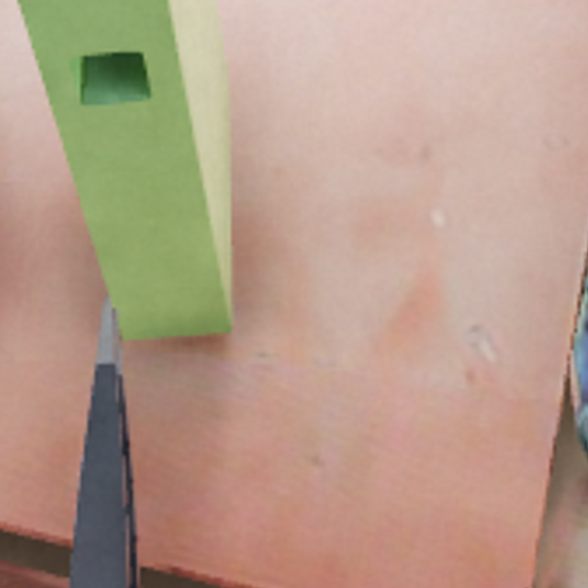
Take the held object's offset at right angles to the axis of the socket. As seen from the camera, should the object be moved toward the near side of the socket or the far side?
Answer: near
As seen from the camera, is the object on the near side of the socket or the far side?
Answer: far
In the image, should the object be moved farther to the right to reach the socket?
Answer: No
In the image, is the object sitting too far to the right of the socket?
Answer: Yes
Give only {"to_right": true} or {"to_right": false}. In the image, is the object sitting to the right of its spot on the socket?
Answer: {"to_right": true}
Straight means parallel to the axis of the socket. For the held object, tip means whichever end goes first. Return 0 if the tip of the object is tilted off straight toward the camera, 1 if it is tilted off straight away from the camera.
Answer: 0
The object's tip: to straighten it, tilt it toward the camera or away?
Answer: Away, by 5°.
